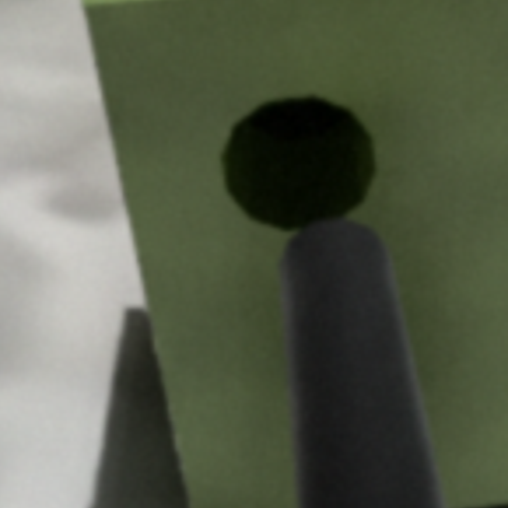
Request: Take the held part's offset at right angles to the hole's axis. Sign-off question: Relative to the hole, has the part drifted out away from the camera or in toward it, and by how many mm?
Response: Out away from the camera, 3.8 mm
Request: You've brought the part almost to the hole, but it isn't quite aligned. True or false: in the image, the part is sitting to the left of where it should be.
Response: False
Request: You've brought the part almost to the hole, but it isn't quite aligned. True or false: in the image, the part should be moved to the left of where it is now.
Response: True
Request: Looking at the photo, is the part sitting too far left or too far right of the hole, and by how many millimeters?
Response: Too far right, 1.9 mm
